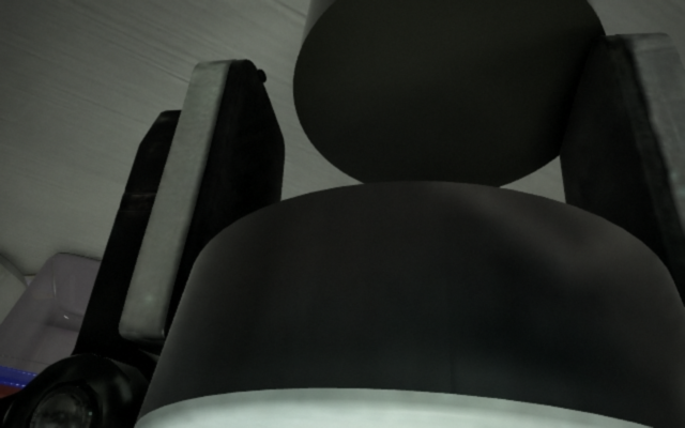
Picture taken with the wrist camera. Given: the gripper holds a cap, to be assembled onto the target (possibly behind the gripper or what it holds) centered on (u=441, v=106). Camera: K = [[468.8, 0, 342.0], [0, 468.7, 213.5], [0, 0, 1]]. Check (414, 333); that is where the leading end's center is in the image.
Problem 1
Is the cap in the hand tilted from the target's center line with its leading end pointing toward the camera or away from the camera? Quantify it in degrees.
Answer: 4° away
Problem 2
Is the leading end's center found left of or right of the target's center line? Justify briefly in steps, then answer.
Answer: Leading end at (414, 333), target at (441, 106)
Gap along the axis ≈ 33.1 mm
Pushed straight on, it lands at (413, 90)
Its miss has a component of 27.3 px left
Scale that way ≈ 7.68 px/mm
Offset = 27.3 / 7.68 = 3.6 mm
So: Left
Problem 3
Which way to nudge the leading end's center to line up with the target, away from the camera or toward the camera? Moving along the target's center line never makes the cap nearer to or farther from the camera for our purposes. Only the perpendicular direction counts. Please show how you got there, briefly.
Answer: Leading end at (414, 333), target at (441, 106)
Gap along the axis ≈ 33.1 mm
Pushed straight on, it lands at (413, 90)
Its miss has a component of 18.2 px toward the camera
Scale that way ≈ 5.84 px/mm
Offset = 18.2 / 5.84 = 3.1 mm
So: Away
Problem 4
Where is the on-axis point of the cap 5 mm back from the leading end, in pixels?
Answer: (413, 389)
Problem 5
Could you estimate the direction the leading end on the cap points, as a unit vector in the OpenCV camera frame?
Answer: [0.10, -0.78, 0.62]
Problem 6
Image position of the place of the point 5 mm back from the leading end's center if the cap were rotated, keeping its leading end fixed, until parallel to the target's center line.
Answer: (414, 390)
